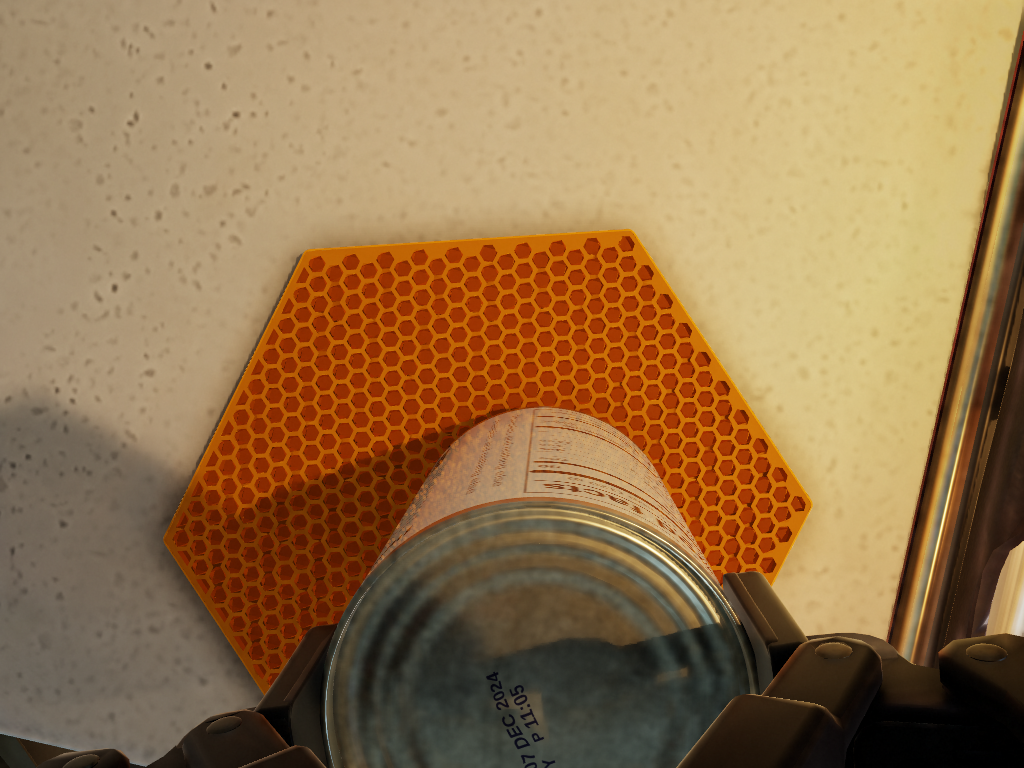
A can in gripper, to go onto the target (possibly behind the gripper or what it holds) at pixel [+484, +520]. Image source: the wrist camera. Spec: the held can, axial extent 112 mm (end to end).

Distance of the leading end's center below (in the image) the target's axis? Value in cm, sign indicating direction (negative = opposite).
0.20

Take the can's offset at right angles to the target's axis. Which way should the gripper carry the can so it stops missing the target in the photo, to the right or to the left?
It should carry it to the left.

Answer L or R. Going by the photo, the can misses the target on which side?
R

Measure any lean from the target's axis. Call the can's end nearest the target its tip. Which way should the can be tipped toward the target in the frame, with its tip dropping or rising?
dropping

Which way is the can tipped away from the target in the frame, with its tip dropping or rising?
rising
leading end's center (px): (543, 533)
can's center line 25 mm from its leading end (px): (542, 559)
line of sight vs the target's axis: 10°
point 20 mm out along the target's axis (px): (480, 532)

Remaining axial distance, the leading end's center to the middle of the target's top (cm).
Can't tell exactly from nearly end-on: about 0.00 to 2.70 cm. A side view would settle it.
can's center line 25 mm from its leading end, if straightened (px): (544, 550)
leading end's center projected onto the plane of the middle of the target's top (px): (543, 527)
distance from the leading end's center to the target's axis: 1.75 cm
